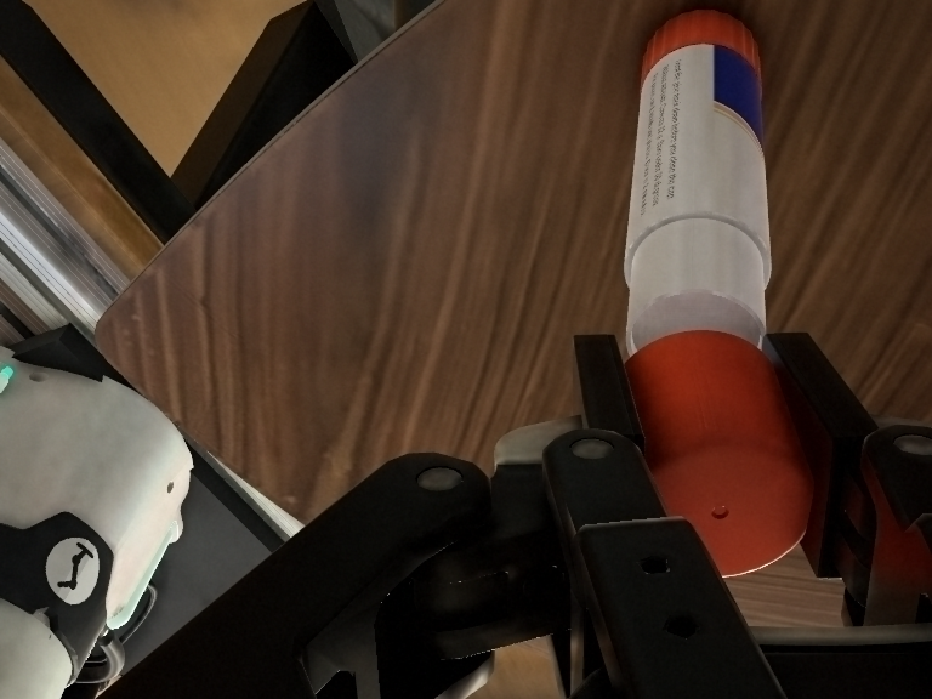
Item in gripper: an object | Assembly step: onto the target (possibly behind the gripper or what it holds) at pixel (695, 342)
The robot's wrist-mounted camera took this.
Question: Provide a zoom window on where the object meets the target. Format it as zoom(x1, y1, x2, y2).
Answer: zoom(502, 180, 932, 610)
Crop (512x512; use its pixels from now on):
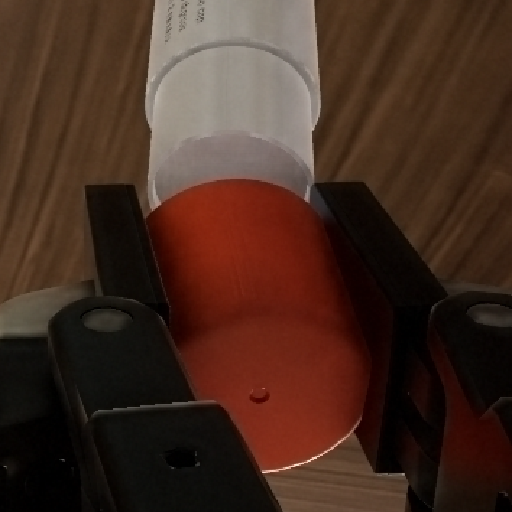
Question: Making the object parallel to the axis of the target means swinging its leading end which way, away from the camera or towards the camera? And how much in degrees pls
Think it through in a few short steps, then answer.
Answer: Leading end at (227, 261)
20 mm back along its center line: (251, 362)
If it were straight, that would be at (225, 379)
The difference has a component of 15.4 px towards the camera
At about 5.36 px/mm, that's 15.4 / 5.36 = 2.9 mm
Its back end leans asin(2.9 / 20) = 8° that way, so its leading end points away from the camera
Answer: 8° towards
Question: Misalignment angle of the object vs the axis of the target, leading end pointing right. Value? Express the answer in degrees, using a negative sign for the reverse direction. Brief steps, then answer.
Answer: Leading end at (227, 261)
20 mm back along its center line: (251, 362)
If it were straight, that would be at (225, 379)
The difference has a component of 25.8 px right
At about 8.57 px/mm, that's 25.8 / 8.57 = 3.0 mm
Its back end leans asin(3.0 / 20) = 9° that way, so its leading end points left
Answer: -9
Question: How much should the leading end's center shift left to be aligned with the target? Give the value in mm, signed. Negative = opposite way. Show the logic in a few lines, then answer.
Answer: Leading end at (227, 261), target at (229, 193)
Gap along the axis ≈ 13.9 mm
Pushed straight on, it lands at (228, 191)
Its miss has a component of 1.3 px left
Scale that way ≈ 7.29 px/mm
Offset = 1.3 / 7.29 = 0.2 mm
Answer: -0.2
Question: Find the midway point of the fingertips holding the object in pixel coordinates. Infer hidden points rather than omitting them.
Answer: (218, 250)
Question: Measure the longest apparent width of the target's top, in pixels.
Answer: 168
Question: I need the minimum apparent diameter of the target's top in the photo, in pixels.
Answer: 120
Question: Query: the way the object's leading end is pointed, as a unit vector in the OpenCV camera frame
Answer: [0.04, -0.56, 0.83]
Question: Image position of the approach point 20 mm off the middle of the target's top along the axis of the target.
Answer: (228, 297)
